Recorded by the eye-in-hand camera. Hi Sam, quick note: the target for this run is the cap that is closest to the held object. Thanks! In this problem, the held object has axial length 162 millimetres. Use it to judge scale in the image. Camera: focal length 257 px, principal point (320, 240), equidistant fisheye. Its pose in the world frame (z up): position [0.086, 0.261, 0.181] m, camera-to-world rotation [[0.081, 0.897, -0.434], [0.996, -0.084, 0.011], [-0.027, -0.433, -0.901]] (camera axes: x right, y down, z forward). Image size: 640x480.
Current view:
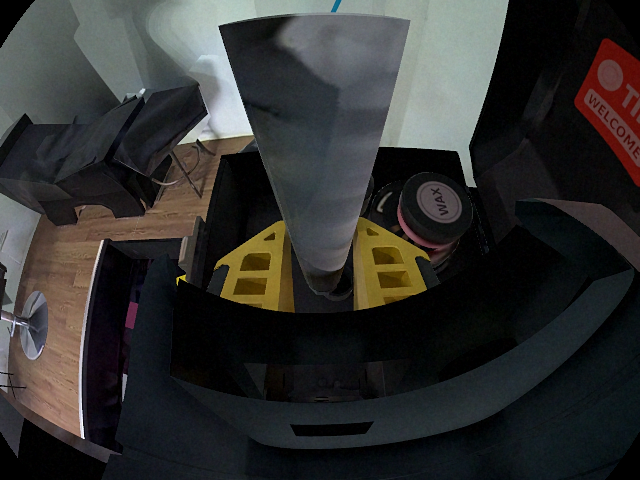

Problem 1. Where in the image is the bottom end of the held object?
(323, 281)
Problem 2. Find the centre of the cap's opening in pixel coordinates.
(337, 279)
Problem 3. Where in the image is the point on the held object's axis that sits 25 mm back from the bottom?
(322, 270)
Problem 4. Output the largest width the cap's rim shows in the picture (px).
30
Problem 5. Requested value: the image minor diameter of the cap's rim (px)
28
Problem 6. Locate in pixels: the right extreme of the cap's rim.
(352, 279)
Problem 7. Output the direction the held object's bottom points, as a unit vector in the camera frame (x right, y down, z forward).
[0.02, 0.42, 0.91]
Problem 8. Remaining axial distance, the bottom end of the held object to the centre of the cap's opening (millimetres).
Can't tell exactly at this size: roughly 1 to 21 mm. A closer look would settle it.
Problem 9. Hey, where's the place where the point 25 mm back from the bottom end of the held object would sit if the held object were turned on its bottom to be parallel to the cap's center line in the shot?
(322, 270)
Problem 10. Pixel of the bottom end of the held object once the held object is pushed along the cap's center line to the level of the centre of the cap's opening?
(323, 284)
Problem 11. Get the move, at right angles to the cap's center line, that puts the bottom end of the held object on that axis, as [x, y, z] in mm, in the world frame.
[-3.2, 10.7, 0.0]
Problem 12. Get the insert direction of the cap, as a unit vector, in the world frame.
[0.00, 0.00, -1.00]
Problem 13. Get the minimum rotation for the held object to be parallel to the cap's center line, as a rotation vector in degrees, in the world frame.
[0, -1, 0]
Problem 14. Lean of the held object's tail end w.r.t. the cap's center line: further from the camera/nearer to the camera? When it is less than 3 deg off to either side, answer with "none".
none
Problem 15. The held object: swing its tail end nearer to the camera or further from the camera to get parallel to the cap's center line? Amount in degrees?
1 deg further
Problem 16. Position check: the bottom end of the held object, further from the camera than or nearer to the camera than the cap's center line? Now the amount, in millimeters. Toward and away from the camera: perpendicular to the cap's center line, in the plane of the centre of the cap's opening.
4.6 mm nearer
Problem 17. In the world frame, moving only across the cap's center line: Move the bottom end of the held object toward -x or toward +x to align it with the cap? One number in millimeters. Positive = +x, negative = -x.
-3.2
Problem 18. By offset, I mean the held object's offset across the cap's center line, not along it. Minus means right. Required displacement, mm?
-10.2 mm
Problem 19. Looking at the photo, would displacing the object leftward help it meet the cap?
No
